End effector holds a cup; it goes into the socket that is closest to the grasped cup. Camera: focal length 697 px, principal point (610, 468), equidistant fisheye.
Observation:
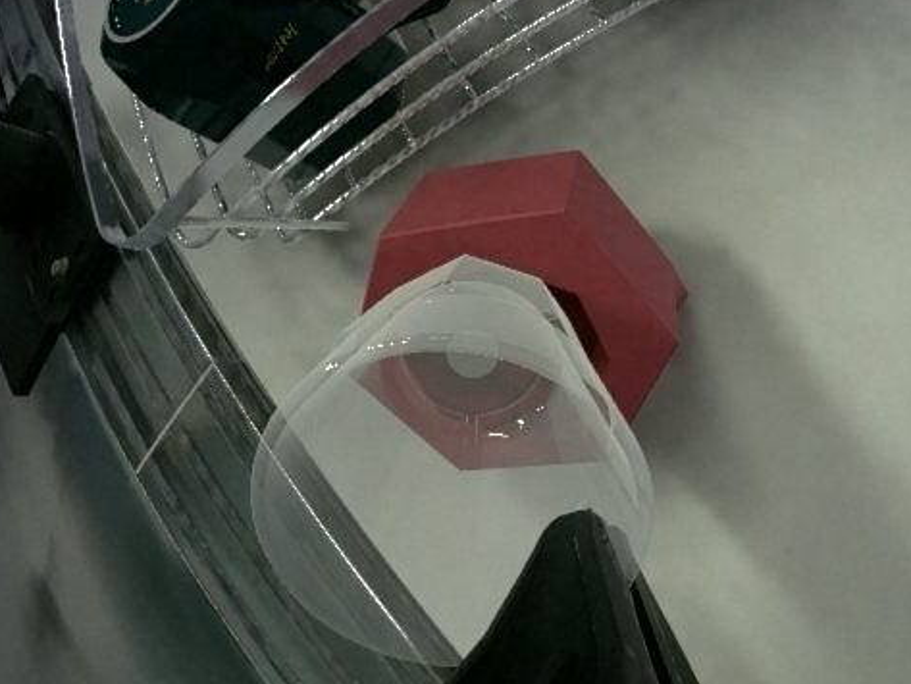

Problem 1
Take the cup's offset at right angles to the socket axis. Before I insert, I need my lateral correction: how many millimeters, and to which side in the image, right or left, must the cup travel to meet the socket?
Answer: 8.0 mm, right
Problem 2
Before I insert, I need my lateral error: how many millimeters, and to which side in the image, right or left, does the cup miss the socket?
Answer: 8.0 mm, left
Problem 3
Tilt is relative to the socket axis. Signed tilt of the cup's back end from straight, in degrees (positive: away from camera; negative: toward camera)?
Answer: -13°
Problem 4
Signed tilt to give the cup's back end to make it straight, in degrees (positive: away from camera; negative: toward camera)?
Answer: +13°
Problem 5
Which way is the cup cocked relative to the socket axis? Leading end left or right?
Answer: left
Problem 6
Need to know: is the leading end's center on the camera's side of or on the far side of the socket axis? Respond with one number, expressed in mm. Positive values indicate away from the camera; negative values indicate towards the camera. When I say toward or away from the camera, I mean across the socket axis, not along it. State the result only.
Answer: -8.2
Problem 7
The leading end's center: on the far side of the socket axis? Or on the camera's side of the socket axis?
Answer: camera's side
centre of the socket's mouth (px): (503, 358)
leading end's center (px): (473, 349)
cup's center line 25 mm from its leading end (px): (466, 395)
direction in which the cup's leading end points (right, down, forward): [-0.11, -0.54, 0.83]
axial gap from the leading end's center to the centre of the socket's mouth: 10.6 mm
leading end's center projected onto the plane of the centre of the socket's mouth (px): (481, 325)
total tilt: 14°
